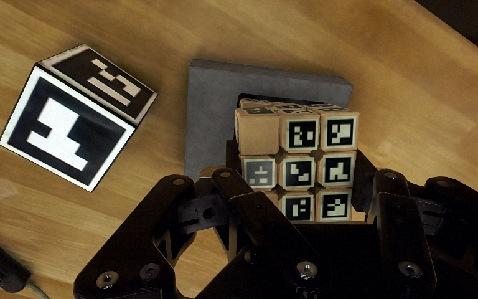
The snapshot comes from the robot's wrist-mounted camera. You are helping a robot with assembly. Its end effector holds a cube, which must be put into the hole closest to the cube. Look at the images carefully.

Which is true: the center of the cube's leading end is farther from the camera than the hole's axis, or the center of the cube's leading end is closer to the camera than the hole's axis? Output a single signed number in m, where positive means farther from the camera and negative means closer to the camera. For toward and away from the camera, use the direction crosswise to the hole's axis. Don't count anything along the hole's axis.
-0.0010
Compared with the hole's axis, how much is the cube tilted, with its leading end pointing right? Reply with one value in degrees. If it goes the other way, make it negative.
-4
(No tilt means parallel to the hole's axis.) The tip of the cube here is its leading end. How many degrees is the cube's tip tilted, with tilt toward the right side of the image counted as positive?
-4°
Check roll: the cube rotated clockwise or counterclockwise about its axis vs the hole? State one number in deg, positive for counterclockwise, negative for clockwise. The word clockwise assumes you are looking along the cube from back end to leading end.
1
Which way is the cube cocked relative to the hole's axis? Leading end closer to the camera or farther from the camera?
farther
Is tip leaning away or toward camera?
away
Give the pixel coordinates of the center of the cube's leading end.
(278, 145)
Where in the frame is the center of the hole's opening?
(276, 139)
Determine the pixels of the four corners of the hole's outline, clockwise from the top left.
(238, 92), (331, 103), (309, 179), (228, 172)
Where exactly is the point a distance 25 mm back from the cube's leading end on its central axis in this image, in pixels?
(285, 155)
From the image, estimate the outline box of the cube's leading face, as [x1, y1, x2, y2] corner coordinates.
[231, 97, 328, 189]
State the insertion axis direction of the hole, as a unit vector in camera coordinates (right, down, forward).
[-0.03, -0.48, 0.88]
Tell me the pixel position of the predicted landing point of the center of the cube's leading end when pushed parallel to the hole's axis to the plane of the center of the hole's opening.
(276, 138)
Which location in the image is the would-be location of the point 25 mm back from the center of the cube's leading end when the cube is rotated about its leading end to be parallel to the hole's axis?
(284, 165)
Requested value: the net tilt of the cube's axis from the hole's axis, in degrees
14
